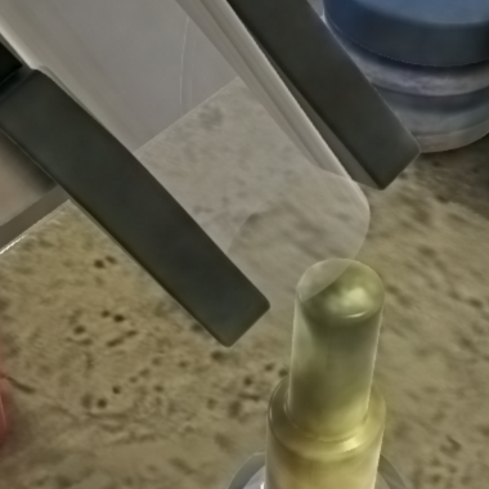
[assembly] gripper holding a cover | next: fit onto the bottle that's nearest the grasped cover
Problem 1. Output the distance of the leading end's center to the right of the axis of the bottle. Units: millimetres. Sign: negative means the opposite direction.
-6
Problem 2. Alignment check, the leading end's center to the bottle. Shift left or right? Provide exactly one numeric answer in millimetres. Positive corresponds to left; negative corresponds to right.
-6
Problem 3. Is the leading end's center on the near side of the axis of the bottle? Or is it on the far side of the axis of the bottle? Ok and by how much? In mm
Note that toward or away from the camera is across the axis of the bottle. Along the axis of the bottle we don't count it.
near side, 1 mm
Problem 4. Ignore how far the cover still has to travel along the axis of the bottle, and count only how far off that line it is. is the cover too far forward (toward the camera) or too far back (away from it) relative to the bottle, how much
too far forward, 1 mm
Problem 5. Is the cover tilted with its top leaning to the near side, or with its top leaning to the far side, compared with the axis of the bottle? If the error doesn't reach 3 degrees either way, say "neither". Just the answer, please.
neither
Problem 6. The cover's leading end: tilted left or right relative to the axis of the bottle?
right
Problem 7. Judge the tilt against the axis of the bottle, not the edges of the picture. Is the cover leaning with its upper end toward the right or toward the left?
Its upper end is leaning toward the left.
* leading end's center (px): (295, 241)
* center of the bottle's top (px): (341, 287)
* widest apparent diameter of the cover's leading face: 169 px
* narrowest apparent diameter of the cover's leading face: 104 px
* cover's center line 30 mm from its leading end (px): (161, 72)
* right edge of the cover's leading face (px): (371, 216)
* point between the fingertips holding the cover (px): (295, 230)
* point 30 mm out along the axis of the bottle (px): (356, 114)
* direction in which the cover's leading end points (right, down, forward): [0.38, 0.64, 0.67]
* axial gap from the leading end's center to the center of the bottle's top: 9 mm
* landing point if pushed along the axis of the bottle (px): (293, 289)
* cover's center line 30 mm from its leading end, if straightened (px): (303, 49)
